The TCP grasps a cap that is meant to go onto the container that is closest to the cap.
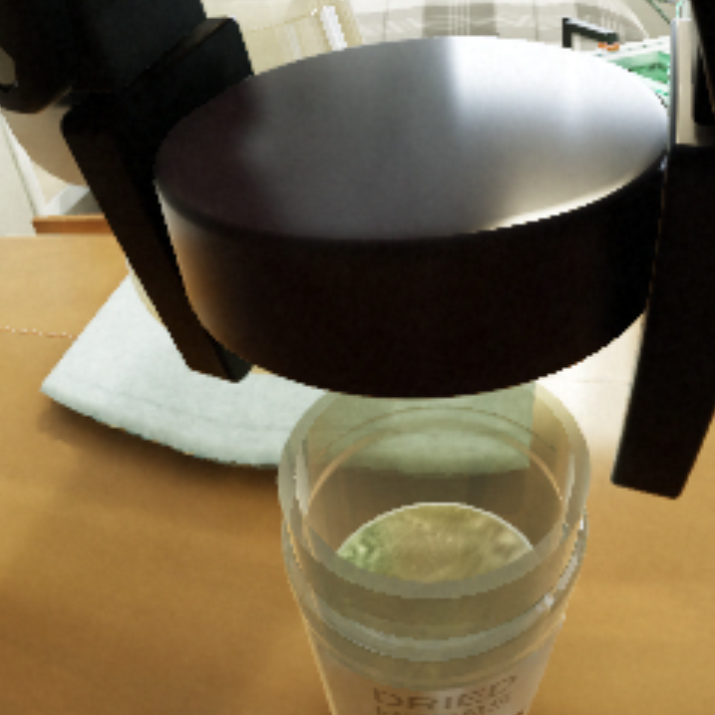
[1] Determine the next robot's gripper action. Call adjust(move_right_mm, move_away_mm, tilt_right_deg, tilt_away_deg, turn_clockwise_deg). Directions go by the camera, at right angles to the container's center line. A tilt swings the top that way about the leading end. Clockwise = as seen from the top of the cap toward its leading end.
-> adjust(0.1, 0.1, 0, 0, 0)
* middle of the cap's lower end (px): (422, 228)
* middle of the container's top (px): (434, 459)
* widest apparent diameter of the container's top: 314 px
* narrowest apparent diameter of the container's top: 241 px
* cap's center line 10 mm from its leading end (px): (413, 127)
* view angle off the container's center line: 40.3°
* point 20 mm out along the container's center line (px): (430, 331)
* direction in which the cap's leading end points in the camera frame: [0.20, 0.80, 0.56]
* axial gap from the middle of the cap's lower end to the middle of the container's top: 32.1 mm
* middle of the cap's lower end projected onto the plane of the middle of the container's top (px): (433, 460)
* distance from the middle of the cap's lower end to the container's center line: 0.1 mm
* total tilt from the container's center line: 0.5°
